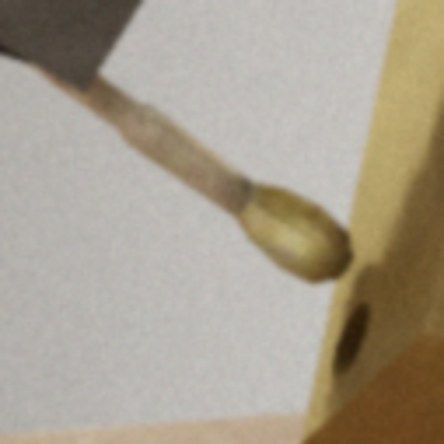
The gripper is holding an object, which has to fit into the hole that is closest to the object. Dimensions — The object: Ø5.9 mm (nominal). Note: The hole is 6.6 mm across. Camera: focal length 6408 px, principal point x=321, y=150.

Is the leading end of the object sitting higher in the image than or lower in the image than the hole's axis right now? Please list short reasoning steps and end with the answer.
Leading end at x=344, y=268, hole at x=350, y=339
Gap along the axis ≈ 1.4 mm
Pushed straight in, it lands at x=359, y=274
Its miss has a component of 63.9 px up in the image
Scale that way ≈ 12.41 px/mm
Offset = 63.9 / 12.41 = 5.1 mm
Final answer: higher
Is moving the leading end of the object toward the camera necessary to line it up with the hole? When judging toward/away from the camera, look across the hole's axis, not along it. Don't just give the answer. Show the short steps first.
Leading end at x=344, y=268, hole at x=350, y=339
Gap along the axis ≈ 1.4 mm
Pushed straight in, it lands at x=359, y=274
Its miss has a component of 15.7 px away from the camera
Scale that way ≈ 3.47 px/mm
Offset = 15.7 / 3.47 = 4.5 mm
Final answer: yes
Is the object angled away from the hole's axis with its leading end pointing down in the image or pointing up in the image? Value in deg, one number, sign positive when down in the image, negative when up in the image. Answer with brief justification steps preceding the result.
Leading end at x=344, y=268
20 mm back along its center line: x=153, y=132
If it were straight, that would be at x=121, y=179
The difference has a component of 55.3 px up in the image
At about 12.51 px/mm, that's 55.3 / 12.51 = 4.4 mm
Its rear end leans asin(4.4 / 20) = 13° that way, so its leading end points down in the image
Final answer: 13
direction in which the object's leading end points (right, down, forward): [0.76, 0.55, 0.35]
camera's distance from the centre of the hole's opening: 51.5 cm
